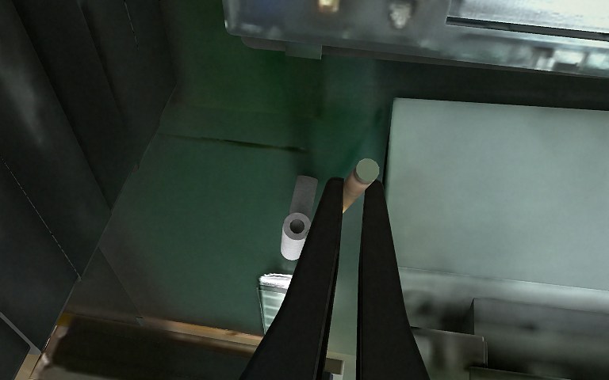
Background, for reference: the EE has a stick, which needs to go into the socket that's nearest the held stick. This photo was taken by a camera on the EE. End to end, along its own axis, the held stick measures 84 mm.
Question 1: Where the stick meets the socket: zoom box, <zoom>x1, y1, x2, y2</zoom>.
<zoom>260, 210, 360, 310</zoom>
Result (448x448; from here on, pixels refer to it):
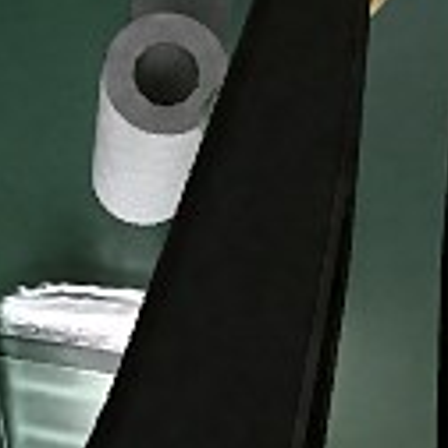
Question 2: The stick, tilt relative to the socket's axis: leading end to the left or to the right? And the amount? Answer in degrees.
Hard to tell from this view: probably between 39 degrees left and 29 degrees right. A closer look or another angle would help.
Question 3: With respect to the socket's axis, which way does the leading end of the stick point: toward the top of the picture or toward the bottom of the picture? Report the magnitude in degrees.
Unclear from this view: somewhere between 22 degrees up and 46 degrees down. I'd look again from closer, or from another side.
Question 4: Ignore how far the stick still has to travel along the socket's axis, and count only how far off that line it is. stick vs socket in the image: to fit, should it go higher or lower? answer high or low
high
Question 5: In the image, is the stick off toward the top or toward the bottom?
Bottom
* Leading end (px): x=227, y=122
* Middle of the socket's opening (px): x=166, y=73
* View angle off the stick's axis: 12 degrees
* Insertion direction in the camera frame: [-0.06, 0.28, 0.96]
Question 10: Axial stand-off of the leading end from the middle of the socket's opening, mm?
Unclear when looking along the axis: about 4 to 25 mm. A look from the side would settle it.
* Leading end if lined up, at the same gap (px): x=173, y=41
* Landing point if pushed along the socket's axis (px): x=216, y=150
